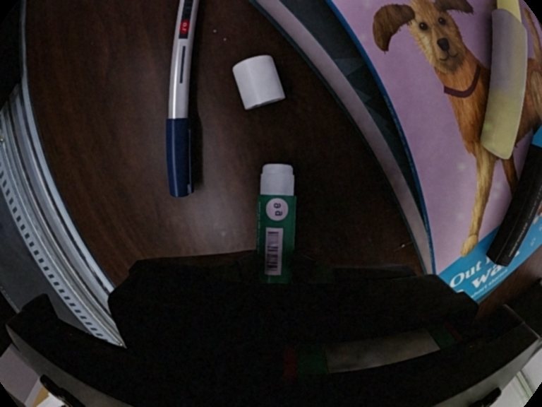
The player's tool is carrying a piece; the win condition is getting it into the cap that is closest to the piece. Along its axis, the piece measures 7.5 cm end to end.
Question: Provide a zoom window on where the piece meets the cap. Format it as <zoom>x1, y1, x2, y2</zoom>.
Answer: <zoom>180, 70, 410, 300</zoom>
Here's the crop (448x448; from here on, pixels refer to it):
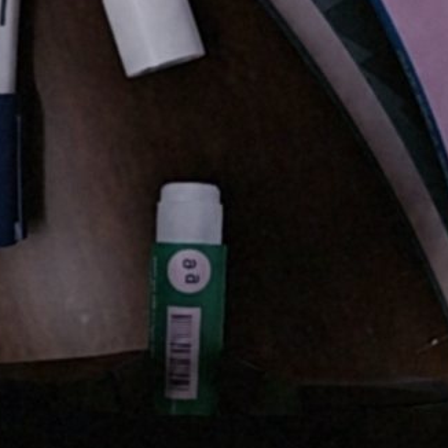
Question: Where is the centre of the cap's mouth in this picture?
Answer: (166, 65)
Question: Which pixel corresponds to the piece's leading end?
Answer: (190, 186)
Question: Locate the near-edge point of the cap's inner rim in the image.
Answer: (166, 63)
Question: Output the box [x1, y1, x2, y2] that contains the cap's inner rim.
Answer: [133, 55, 199, 75]
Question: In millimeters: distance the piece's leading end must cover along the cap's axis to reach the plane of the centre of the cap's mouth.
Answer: 31.0 mm
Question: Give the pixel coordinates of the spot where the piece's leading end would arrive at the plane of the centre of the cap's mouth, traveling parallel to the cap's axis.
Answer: (153, 69)
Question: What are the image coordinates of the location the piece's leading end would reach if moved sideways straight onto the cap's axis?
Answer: (202, 183)
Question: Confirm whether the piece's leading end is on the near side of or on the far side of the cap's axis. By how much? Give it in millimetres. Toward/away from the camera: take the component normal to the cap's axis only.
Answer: Unclear from this view: probably between 11.0 mm to the near side and 13.0 mm to the far side. A closer look or another angle would help.
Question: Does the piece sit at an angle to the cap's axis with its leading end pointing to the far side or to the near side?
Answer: far side
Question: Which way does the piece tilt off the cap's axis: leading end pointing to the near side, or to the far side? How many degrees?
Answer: far side, 22°
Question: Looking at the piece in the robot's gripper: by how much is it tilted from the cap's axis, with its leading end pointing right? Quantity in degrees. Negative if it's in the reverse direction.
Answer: 18
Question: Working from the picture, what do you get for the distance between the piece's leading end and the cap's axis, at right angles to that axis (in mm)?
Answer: 3.2 mm
